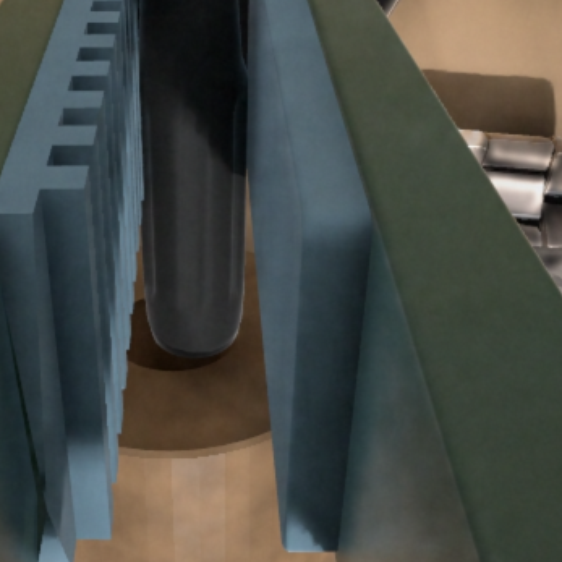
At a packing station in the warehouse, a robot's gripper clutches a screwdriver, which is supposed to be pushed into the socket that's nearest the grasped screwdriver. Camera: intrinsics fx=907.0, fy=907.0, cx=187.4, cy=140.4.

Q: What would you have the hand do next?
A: Tilt the screwdriver's back end 7° farther from the camera, pivoting on its leading end. Shift the screwdriver 0.22 cm left and 0.45 cm farther from the camera. Then guide it straight in.
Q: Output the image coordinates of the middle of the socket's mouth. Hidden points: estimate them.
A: (174, 329)
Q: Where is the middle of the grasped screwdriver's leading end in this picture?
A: (194, 334)
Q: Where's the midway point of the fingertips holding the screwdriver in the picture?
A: (190, 46)
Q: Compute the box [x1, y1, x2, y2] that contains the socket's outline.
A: [109, 292, 240, 371]
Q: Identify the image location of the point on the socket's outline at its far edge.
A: (174, 292)
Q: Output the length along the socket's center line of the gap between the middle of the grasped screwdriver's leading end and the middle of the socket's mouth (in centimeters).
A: 0.25 cm
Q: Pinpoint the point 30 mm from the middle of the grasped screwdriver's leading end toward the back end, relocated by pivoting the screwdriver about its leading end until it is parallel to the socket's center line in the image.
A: (189, 69)
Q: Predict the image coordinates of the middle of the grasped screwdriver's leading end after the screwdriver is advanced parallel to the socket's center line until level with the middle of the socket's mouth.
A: (195, 353)
